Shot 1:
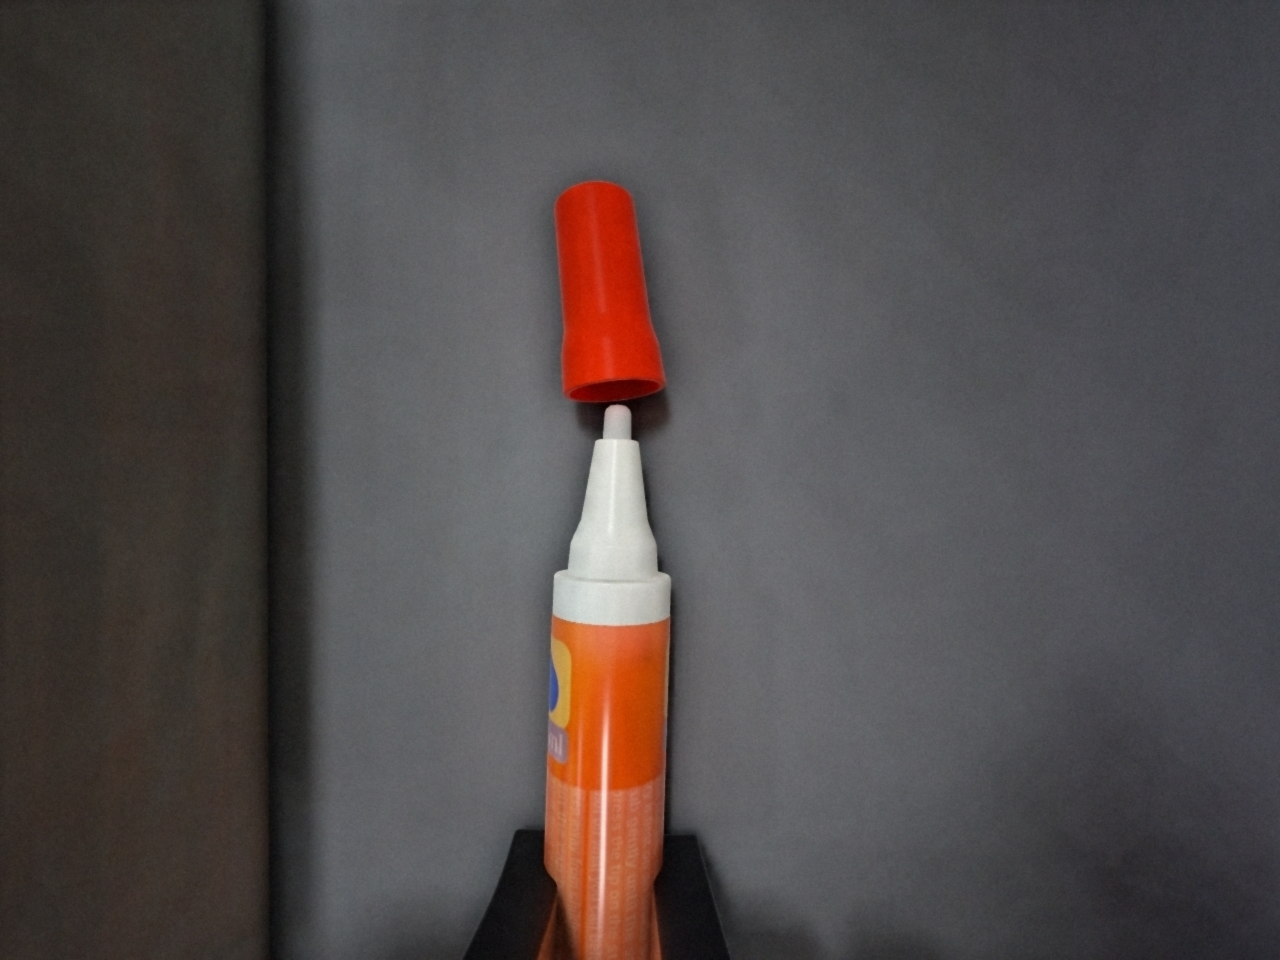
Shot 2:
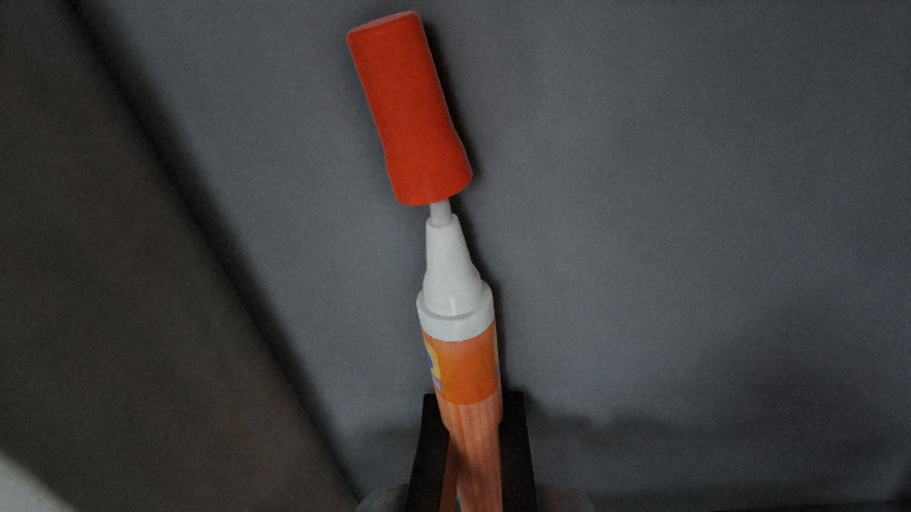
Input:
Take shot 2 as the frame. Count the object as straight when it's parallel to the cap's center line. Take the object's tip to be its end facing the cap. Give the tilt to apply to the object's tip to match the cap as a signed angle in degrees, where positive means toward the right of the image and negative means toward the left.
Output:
-8.1°
